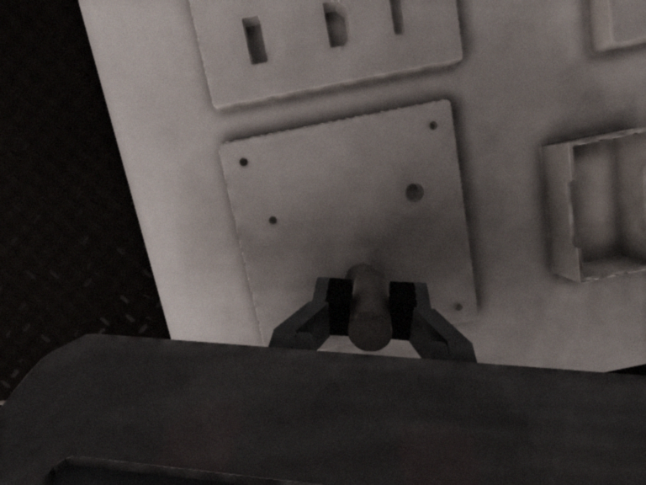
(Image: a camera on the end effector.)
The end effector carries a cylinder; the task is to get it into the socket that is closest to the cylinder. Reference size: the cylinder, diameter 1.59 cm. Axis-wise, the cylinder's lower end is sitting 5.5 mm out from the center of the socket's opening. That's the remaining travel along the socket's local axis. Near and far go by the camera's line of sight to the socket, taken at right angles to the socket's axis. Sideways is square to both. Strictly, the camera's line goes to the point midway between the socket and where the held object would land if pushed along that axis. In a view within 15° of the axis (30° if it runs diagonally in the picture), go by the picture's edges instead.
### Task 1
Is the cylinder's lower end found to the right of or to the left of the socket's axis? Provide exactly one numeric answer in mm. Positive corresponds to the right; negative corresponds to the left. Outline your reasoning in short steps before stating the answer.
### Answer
Leading end at (370, 283), socket at (362, 280)
Gap along the axis ≈ 5.5 mm
Pushed straight in, it lands at (368, 281)
Its miss has a component of 5.1 px to the right
Scale that way ≈ 2.02 px/mm
Offset = 5.1 / 2.02 = 2.5 mm
=> 2.5

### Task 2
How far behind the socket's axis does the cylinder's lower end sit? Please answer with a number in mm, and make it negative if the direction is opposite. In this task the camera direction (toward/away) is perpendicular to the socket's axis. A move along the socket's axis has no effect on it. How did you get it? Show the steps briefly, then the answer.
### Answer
Leading end at (370, 283), socket at (362, 280)
Gap along the axis ≈ 5.5 mm
Pushed straight in, it lands at (368, 281)
Its miss has a component of 4.0 px away from the viewer
Scale that way ≈ 1.95 px/mm
Offset = 4.0 / 1.95 = 2.1 mm
=> 2.1

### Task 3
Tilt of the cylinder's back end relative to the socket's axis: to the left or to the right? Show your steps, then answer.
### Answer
Leading end at (370, 283)
30 mm back along its center line: (370, 309)
If it were straight, that would be at (382, 303)
The difference has a component of 13.6 px to the left
At about 2.47 px/mm, that's 13.6 / 2.47 = 5.5 mm
Its back end leans asin(5.5 / 30) = 11° that way, so its leading end points to the right
=> Left

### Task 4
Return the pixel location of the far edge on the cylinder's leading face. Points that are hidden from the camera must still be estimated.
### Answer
(378, 297)

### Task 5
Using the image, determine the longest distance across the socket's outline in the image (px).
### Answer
35 px

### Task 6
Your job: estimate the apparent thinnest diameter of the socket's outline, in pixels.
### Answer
33 px

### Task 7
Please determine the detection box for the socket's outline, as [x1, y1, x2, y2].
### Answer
[345, 263, 379, 296]

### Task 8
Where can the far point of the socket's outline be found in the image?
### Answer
(370, 294)

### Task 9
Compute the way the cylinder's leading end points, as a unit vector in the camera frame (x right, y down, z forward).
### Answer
[0.12, -0.25, 0.96]

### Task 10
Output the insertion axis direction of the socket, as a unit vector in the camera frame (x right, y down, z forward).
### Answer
[-0.04, -0.16, 0.99]

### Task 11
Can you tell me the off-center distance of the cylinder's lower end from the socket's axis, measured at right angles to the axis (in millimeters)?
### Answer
3.3 mm
